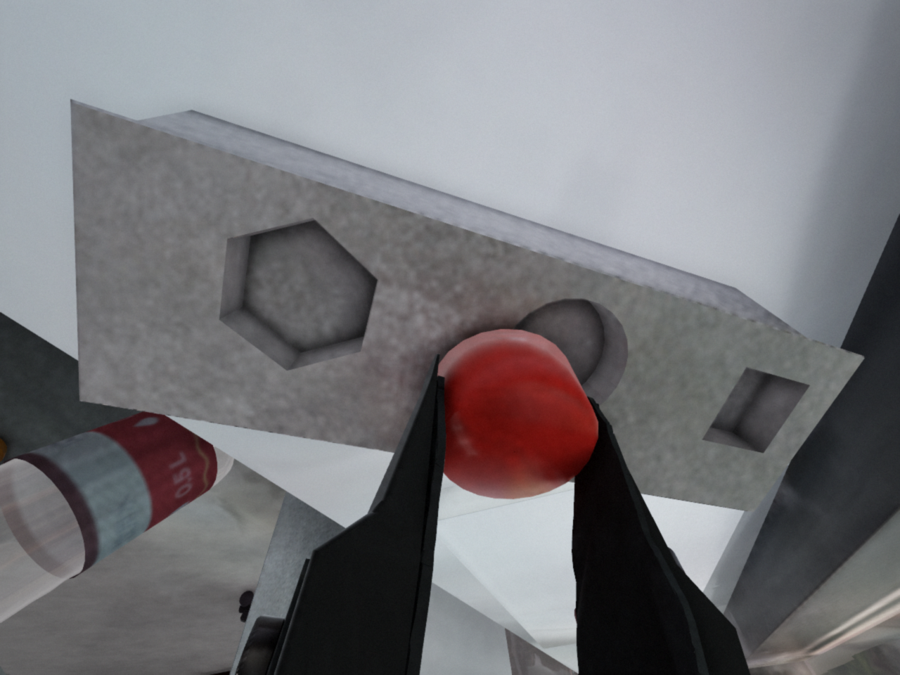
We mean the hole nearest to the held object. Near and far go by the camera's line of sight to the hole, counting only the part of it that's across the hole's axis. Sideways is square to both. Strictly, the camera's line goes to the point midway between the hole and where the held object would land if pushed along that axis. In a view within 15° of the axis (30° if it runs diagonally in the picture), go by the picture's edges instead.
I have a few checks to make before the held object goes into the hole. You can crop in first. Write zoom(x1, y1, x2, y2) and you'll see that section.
zoom(230, 140, 680, 590)
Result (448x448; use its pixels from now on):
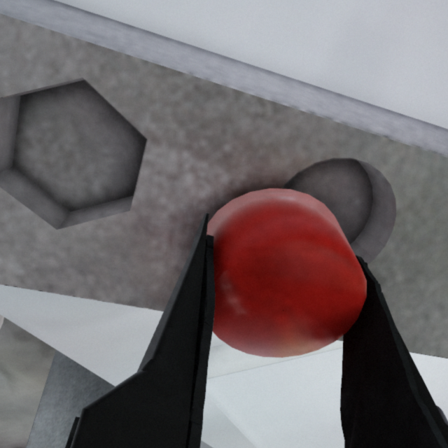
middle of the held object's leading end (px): (270, 248)
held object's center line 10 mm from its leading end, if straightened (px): (284, 272)

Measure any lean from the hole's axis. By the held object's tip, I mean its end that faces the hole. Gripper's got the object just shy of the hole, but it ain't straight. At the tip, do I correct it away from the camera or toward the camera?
Away

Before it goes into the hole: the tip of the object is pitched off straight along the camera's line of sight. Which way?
Toward the lens
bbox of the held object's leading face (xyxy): [201, 188, 340, 296]
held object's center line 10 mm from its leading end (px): (277, 280)
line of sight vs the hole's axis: 35 degrees
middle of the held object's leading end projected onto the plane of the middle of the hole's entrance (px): (264, 236)
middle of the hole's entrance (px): (332, 224)
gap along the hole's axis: 5.8 mm
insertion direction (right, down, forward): [-0.13, -0.34, 0.93]

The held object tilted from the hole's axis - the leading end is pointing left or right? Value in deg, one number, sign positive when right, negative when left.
12

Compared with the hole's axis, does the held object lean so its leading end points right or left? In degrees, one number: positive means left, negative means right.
-12
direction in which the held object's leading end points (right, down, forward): [0.00, -0.52, 0.86]
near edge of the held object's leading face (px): (228, 202)
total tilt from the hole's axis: 13 degrees
